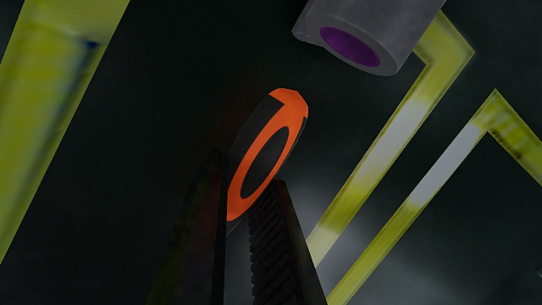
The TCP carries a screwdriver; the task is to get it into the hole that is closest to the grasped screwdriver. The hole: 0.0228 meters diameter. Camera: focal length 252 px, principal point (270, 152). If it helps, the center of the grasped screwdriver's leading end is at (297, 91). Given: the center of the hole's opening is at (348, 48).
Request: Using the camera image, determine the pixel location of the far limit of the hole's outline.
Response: (343, 55)
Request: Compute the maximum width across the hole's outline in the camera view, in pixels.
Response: 62 px
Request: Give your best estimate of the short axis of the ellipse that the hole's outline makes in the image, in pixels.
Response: 20 px
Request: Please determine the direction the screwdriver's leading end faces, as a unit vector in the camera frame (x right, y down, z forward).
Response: [0.52, -0.83, -0.17]
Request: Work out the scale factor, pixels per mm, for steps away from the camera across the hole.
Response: 0.9
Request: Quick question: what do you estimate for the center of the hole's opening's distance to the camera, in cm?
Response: 10.5 cm
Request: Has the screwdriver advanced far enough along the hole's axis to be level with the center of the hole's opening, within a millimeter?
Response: No
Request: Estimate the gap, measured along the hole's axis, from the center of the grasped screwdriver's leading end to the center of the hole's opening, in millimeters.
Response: 22.8 mm
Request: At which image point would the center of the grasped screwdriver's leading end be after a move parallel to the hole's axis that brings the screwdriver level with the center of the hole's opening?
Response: (329, 38)
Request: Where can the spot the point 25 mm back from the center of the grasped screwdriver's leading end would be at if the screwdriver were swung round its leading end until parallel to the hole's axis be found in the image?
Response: (265, 144)
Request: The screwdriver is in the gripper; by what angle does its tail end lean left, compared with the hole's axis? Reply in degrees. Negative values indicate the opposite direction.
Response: 0
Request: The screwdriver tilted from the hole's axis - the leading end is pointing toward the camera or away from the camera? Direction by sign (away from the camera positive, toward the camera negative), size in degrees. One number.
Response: 0
